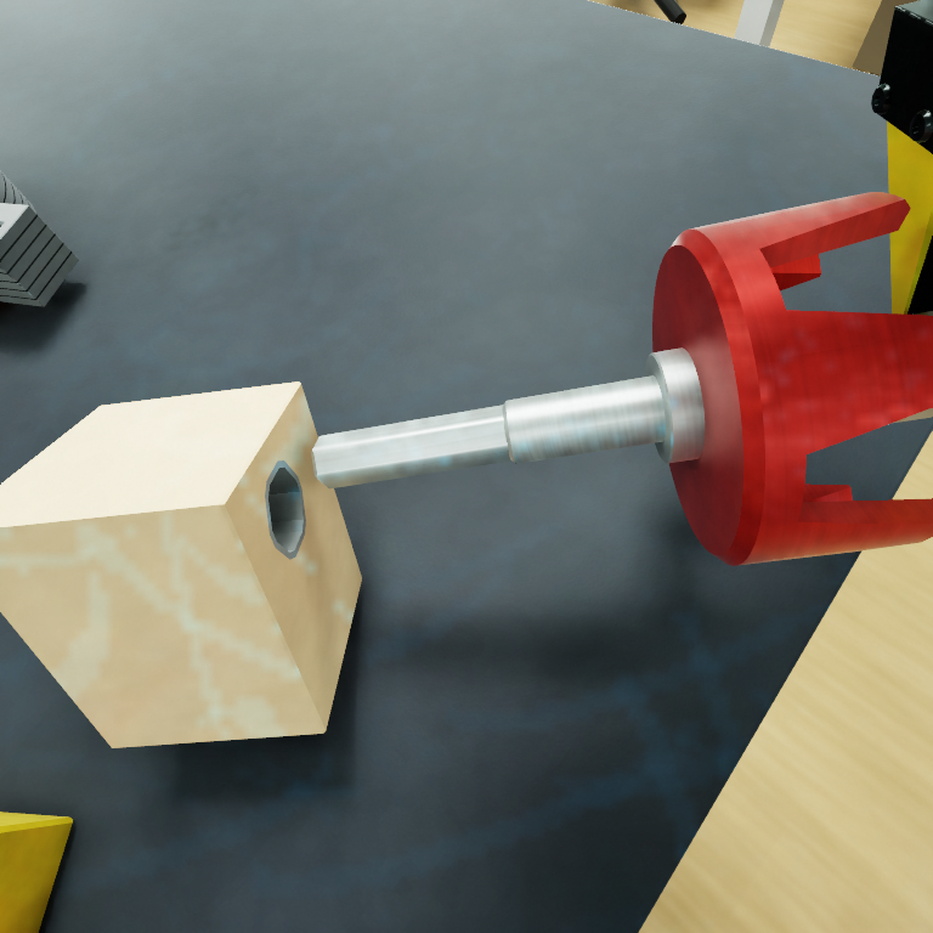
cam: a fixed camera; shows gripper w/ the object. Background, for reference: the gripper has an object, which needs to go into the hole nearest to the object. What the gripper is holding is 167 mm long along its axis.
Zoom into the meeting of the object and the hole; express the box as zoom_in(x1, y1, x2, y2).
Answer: zoom_in(220, 350, 490, 620)
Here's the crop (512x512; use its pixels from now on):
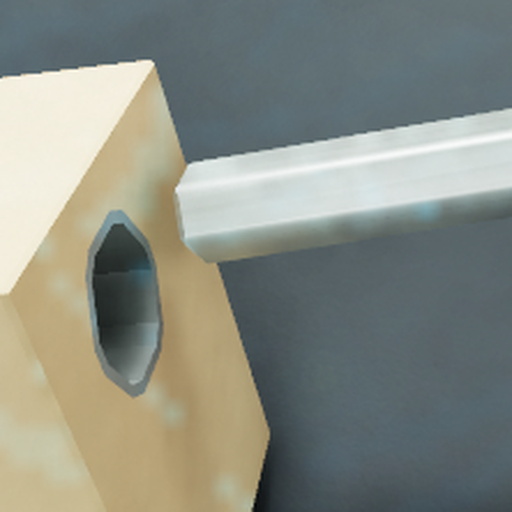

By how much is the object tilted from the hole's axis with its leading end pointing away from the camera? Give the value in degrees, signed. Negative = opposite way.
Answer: 4

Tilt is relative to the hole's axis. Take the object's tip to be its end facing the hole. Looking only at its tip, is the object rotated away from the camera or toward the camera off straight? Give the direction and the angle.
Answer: Away from the camera, 4°

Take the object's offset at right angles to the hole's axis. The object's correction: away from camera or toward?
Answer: Toward the camera.

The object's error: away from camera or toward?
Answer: Away from the camera.

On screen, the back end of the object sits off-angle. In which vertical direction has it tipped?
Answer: Up

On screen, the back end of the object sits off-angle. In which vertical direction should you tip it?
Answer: Down

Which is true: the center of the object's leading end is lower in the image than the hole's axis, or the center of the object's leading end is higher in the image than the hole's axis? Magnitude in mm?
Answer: 8 mm higher

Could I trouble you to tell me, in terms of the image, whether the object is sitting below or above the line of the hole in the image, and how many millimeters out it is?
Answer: Above, 8 mm

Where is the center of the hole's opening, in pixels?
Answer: (127, 303)

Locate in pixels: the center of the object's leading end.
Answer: (192, 214)

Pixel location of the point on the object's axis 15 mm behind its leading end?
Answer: (329, 192)

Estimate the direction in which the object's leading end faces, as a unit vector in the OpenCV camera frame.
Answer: [-0.98, 0.15, 0.15]

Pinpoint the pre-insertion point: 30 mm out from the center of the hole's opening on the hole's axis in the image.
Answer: (429, 272)

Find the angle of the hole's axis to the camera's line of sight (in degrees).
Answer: 67

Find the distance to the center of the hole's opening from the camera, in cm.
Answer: 10.9 cm

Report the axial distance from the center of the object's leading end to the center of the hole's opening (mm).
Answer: 5

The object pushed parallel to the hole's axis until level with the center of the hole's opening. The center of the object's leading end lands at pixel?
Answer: (146, 219)
